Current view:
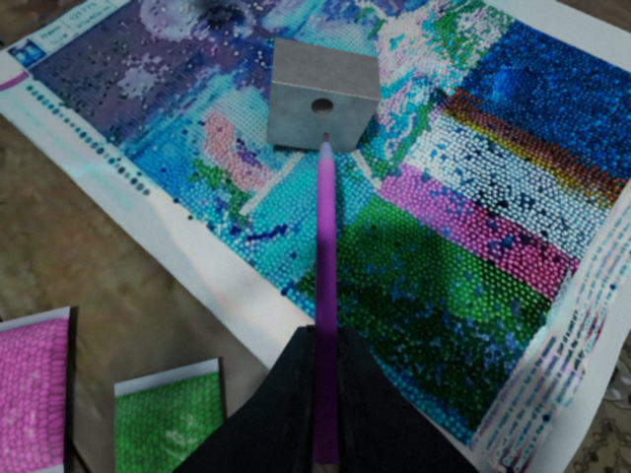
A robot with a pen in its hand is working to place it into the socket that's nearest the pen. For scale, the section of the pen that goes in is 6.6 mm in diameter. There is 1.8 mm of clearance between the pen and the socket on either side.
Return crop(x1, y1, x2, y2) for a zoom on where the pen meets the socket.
crop(240, 80, 380, 220)
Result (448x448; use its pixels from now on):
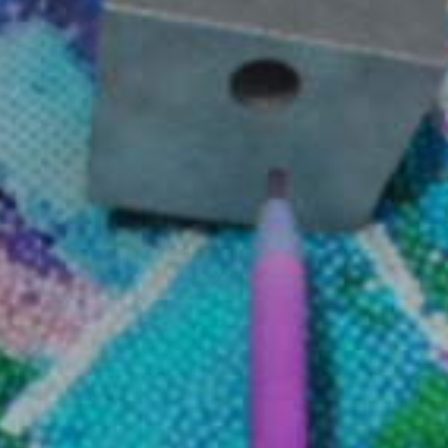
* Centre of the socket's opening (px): [265, 86]
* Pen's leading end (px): [276, 174]
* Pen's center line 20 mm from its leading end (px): [276, 293]
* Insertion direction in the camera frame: [0.01, -0.94, 0.33]
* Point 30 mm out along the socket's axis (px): [264, 269]
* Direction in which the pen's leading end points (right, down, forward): [0.02, -0.90, 0.43]
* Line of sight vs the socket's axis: 47°
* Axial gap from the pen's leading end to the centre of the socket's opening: 15.1 mm
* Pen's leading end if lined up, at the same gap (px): [264, 174]
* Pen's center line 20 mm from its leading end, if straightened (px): [276, 302]
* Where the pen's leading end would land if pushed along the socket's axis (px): [276, 85]
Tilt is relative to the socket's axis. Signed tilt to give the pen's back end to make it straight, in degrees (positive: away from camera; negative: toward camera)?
+6°
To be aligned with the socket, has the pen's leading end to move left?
Yes
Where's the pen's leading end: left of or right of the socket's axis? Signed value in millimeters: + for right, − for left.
1.6
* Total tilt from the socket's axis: 6°
